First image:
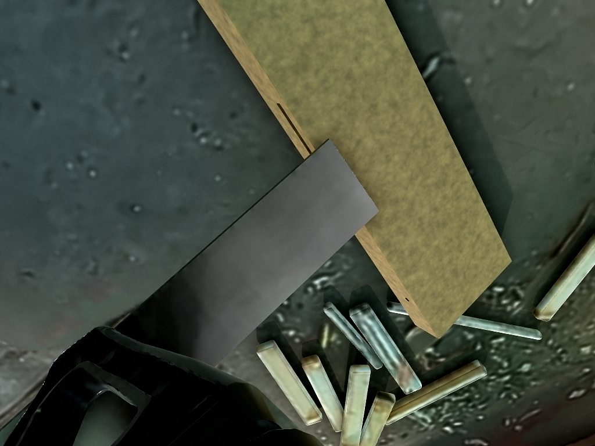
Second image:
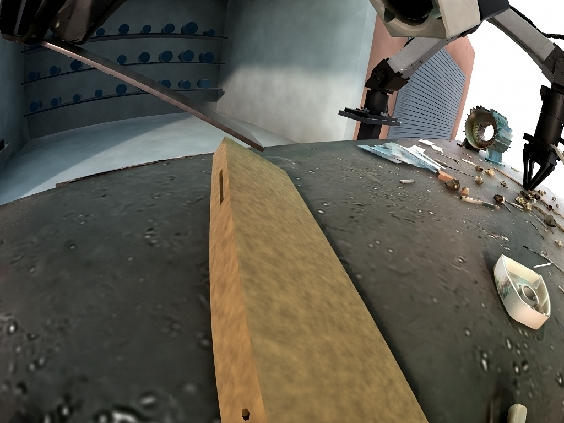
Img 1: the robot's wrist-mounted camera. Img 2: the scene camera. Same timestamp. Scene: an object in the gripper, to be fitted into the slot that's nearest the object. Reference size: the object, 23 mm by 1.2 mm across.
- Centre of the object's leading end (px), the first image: (354, 175)
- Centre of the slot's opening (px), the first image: (301, 139)
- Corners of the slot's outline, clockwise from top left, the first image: (276, 103), (279, 103), (326, 174), (322, 173)
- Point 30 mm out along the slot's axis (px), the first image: (217, 213)
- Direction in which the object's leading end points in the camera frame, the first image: [0.73, -0.66, 0.18]
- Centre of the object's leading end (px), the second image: (255, 140)
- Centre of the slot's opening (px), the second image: (221, 184)
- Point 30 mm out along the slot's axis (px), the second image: (138, 142)
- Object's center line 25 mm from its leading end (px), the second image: (173, 96)
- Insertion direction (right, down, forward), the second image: [0.78, 0.40, 0.48]
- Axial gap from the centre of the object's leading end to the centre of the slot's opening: 0.8 mm
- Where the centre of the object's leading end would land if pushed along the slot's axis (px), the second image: (257, 142)
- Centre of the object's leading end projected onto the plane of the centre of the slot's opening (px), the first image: (357, 173)

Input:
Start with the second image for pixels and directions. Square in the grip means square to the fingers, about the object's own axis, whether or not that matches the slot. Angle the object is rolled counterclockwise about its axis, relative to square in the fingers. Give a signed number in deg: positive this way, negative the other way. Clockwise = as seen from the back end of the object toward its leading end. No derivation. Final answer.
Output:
5

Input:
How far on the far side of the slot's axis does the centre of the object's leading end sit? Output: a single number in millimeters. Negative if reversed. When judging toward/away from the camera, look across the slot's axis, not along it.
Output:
-13.4

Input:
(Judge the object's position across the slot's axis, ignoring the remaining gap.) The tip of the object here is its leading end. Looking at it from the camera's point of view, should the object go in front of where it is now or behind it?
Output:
behind

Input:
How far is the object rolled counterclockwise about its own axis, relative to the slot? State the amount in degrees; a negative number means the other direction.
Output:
4

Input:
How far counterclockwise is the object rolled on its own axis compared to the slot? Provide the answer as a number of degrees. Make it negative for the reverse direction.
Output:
4

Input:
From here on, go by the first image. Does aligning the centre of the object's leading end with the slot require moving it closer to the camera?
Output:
No

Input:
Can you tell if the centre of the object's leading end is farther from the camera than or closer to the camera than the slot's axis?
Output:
Closer
